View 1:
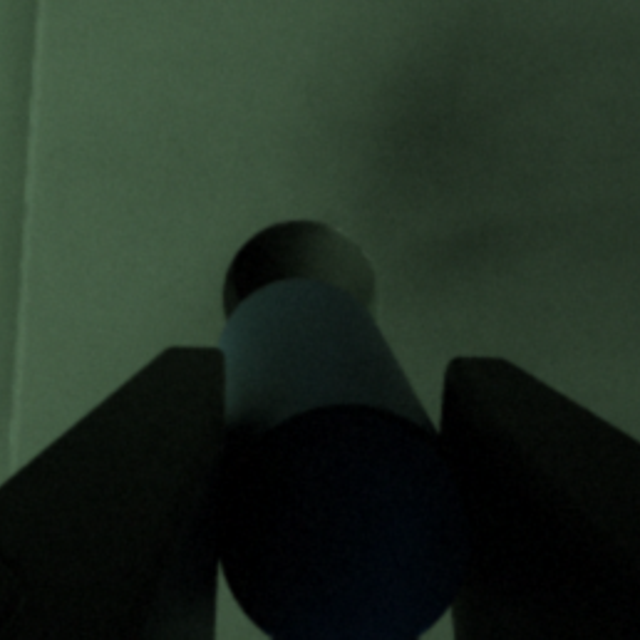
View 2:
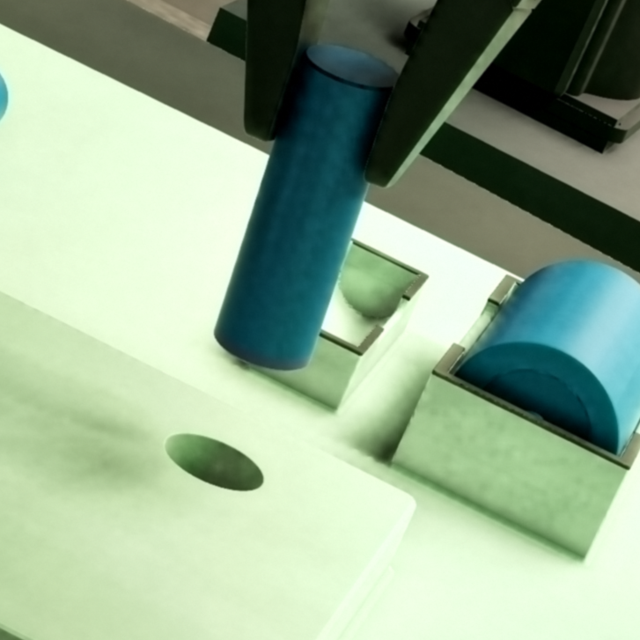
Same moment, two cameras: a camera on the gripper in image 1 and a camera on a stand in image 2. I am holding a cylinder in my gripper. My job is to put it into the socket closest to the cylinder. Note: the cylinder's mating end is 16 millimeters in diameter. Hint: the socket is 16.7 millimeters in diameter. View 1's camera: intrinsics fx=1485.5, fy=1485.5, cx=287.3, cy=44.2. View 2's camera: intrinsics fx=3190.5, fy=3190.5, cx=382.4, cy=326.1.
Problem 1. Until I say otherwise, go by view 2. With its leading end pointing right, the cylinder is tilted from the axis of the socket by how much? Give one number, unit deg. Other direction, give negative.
5

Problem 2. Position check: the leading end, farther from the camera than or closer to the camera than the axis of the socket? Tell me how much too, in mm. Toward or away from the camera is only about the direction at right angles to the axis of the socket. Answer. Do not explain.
2 mm farther

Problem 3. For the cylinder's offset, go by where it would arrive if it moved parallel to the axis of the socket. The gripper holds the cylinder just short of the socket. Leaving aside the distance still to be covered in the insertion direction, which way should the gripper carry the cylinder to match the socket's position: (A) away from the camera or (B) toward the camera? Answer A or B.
B

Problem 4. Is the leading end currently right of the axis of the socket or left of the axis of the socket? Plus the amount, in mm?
0 mm

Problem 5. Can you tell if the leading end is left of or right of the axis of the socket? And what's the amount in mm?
0 mm

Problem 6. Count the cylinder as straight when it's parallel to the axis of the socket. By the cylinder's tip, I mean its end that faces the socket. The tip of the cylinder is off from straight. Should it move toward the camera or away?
toward

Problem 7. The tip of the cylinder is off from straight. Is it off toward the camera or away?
away
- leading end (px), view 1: [300, 361]
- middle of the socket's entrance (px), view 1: [301, 297]
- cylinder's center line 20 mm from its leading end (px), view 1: [314, 413]
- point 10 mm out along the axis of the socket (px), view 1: [299, 318]
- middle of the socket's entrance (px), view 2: [214, 461]
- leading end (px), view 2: [261, 348]
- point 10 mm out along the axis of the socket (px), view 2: [237, 408]
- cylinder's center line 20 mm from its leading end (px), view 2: [297, 236]
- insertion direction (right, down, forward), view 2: [-0.38, 0.86, 0.35]
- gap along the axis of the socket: 20 mm
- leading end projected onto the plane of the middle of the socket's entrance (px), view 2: [214, 456]
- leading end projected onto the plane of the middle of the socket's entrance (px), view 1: [305, 312]
